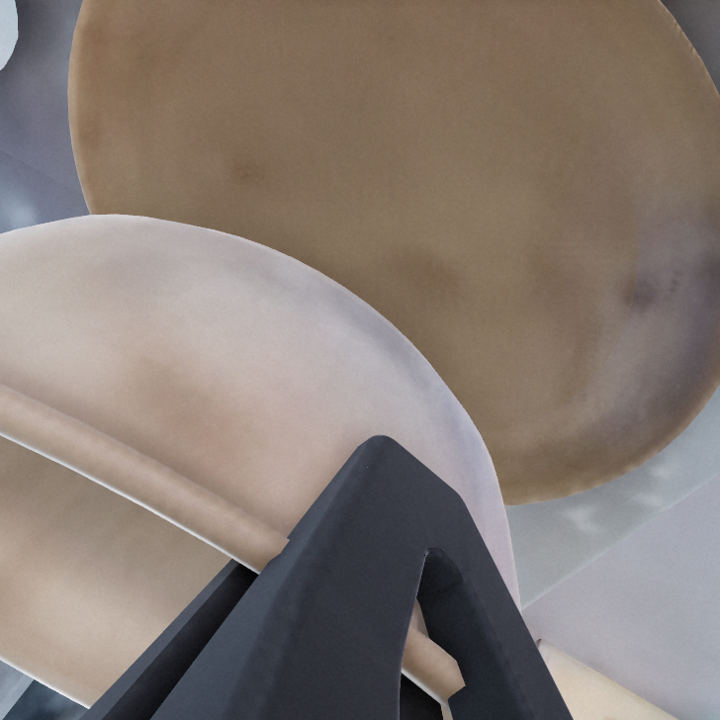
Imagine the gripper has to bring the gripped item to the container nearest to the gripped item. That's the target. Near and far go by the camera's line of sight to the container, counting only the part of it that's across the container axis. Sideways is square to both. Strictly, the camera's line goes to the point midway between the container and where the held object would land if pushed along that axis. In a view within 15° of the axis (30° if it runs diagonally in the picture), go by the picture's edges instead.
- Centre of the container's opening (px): (354, 272)
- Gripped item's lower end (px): (252, 414)
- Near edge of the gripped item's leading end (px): (353, 286)
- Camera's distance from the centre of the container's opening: 13.2 cm
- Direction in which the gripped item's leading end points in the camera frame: [0.37, -0.71, 0.61]
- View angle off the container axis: 43°
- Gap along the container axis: 19.1 mm
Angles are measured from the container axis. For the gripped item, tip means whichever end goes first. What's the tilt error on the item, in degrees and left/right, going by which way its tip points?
5° left
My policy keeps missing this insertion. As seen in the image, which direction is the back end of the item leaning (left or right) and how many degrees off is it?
Right, 5 degrees
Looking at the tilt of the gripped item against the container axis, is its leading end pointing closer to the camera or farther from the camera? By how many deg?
1° closer
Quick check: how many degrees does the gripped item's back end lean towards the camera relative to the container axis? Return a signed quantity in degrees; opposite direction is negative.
-1
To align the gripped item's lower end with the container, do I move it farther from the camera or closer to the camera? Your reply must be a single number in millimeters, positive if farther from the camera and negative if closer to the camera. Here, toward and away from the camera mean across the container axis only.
-34.6
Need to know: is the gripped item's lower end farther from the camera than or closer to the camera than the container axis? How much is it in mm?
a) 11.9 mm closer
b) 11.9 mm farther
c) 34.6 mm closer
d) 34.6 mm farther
d
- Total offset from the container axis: 34.6 mm
